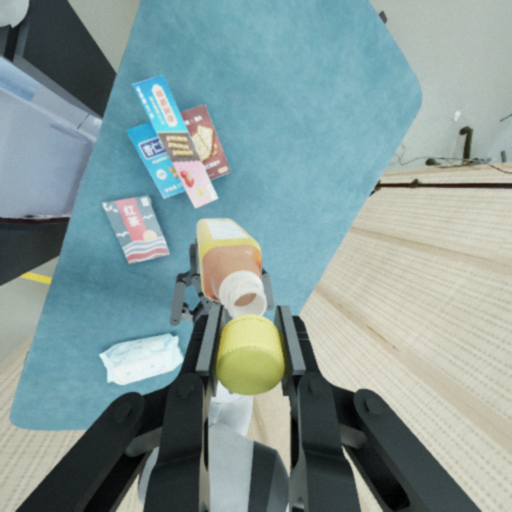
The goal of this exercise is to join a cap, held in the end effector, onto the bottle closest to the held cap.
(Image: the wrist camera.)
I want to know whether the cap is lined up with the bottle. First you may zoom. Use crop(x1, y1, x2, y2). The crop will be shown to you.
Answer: crop(150, 270, 310, 430)
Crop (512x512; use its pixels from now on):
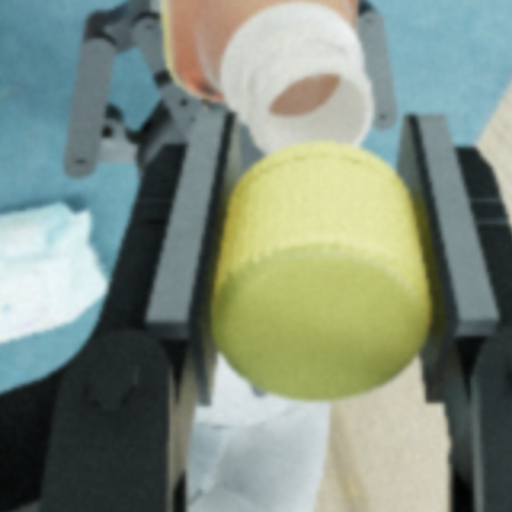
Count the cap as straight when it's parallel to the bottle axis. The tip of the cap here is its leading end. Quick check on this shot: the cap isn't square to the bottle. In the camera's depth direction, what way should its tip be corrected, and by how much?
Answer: Toward the camera, 5.2°
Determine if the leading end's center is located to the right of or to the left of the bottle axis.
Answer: left
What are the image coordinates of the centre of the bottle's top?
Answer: (316, 120)
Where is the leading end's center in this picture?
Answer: (320, 215)
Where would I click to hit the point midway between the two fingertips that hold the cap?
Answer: (320, 175)
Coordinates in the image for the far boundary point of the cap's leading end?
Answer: (346, 281)
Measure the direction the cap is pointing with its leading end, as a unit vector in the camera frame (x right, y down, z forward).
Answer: [-0.04, -0.33, 0.94]
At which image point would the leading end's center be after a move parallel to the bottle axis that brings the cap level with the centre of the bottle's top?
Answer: (289, 134)
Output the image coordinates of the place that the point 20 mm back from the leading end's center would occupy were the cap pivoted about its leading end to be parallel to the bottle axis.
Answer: (358, 317)
